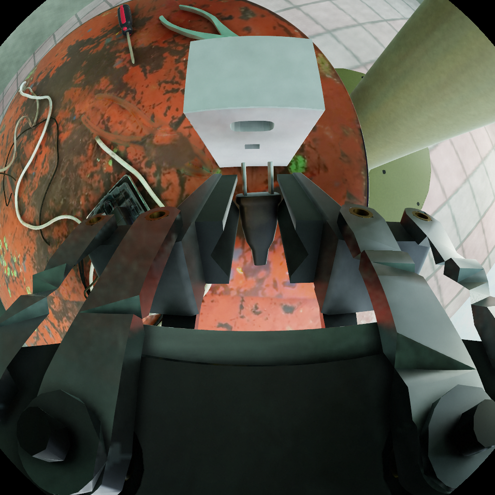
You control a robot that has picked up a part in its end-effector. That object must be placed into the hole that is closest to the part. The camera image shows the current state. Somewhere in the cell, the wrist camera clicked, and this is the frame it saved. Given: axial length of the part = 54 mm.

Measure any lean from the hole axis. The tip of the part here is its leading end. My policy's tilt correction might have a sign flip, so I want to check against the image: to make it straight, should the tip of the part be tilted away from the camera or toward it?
The tip should be tilted away from the camera.

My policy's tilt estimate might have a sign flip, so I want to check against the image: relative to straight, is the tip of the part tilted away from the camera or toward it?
The tip is tilted toward the camera.

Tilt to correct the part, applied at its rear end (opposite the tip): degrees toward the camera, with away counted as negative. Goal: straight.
15°

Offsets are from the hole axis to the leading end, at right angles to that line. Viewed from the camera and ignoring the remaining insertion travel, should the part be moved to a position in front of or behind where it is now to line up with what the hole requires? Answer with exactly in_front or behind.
behind

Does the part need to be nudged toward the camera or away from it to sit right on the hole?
Away from it

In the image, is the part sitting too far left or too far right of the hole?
Right
